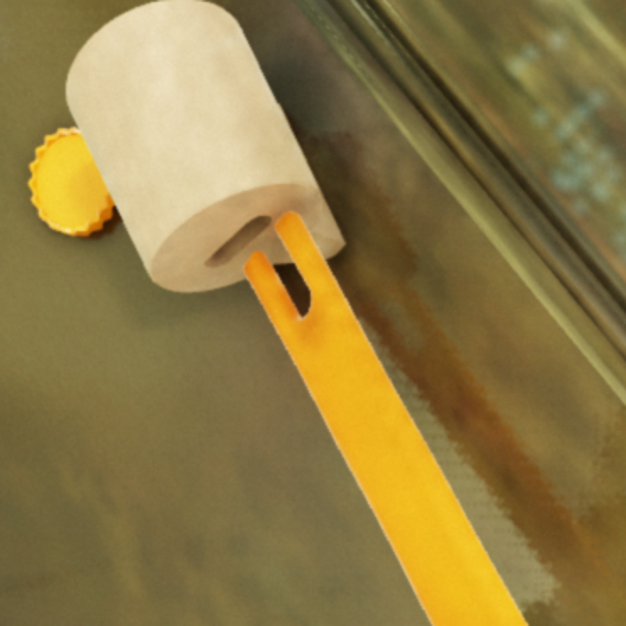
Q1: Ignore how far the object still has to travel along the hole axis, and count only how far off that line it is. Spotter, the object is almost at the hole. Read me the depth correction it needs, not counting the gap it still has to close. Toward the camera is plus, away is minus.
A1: -1.9 mm
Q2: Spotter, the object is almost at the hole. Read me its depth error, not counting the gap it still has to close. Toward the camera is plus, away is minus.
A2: +1.9 mm
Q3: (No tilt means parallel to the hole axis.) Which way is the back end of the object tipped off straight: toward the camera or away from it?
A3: The back end is tipped toward the camera.
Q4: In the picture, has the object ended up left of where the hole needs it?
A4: No
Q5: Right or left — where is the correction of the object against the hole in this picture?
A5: Left
